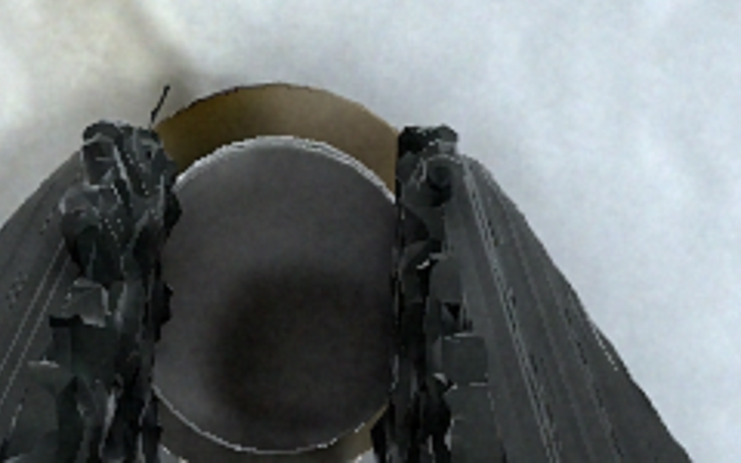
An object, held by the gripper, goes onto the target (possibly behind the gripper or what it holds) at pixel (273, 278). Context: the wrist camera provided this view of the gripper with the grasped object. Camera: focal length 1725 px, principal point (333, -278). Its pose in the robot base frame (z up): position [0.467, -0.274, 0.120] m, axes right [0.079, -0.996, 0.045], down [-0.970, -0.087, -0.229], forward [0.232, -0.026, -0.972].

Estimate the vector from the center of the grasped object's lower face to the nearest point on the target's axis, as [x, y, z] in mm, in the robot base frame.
[-0.2, 0.2, 0.0]
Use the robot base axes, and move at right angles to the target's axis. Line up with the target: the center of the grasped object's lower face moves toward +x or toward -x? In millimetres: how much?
-x, 0.2 mm
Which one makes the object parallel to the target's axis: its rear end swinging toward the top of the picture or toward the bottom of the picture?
Up
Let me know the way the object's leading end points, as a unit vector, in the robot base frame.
[0.12, -0.03, -0.99]
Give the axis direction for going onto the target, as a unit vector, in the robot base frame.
[0.00, 0.00, -1.00]
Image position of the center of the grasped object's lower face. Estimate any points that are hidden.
(277, 283)
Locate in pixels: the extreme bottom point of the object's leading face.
(276, 434)
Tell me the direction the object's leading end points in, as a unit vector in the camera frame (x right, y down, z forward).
[-0.01, 0.12, 0.99]
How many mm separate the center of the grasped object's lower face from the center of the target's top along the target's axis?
Unclear from nearly end-on: roughly 0 to 10 mm. A side view would settle it.
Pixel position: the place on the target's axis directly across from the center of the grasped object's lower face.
(274, 286)
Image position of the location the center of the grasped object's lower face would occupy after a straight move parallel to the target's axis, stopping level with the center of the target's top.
(276, 275)
